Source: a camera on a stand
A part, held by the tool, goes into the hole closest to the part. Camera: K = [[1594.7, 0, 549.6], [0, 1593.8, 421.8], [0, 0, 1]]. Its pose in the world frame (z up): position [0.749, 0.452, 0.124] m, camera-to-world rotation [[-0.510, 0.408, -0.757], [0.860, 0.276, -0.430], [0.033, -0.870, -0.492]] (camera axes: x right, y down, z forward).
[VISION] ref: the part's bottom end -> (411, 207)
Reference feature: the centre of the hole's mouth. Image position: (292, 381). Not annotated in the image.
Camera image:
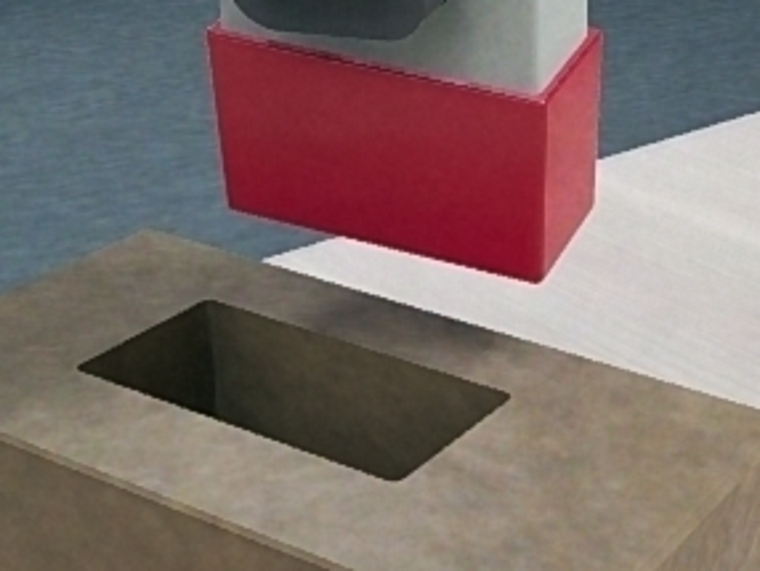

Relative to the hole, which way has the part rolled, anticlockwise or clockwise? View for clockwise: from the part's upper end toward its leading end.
anticlockwise
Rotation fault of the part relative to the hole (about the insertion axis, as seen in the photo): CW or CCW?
CCW
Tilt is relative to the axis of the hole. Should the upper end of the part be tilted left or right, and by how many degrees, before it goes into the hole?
Right, 2 degrees
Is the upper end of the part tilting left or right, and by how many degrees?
Left, 2 degrees
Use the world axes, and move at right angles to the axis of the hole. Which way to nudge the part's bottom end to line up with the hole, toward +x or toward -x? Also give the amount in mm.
23.0 mm +x
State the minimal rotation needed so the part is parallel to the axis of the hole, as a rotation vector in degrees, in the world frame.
[5, -10, 0]
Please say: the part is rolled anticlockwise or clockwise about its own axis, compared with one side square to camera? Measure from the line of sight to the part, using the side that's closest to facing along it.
clockwise
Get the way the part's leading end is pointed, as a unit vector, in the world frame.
[-0.17, -0.09, -0.98]
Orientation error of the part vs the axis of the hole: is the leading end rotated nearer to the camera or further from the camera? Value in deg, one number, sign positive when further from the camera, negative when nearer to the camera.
11
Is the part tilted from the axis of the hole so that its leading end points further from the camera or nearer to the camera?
further
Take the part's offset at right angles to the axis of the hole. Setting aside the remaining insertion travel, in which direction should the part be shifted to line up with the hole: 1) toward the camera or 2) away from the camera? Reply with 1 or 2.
1
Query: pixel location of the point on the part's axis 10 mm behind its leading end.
(408, 129)
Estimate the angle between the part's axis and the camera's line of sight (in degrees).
57
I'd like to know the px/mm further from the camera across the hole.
4.4
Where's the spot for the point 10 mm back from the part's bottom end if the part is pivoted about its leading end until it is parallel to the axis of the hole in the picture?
(411, 122)
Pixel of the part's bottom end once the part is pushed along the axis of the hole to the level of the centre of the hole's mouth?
(412, 303)
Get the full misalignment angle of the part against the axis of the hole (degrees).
11
